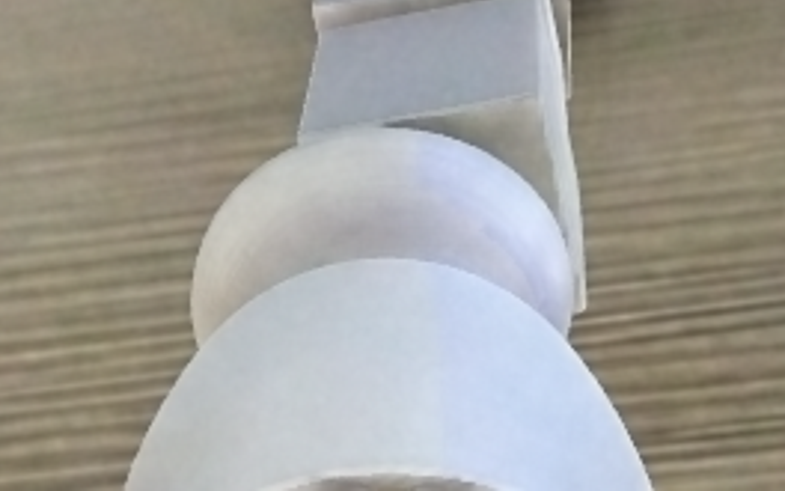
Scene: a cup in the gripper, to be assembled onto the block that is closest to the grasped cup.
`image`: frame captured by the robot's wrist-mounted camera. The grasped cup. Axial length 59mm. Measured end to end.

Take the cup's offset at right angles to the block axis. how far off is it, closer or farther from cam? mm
closer, 1.7 mm

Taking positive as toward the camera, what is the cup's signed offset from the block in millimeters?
+1.7 mm

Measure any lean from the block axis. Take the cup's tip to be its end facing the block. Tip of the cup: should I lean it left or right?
Right.

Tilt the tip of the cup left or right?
Right

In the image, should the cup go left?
No
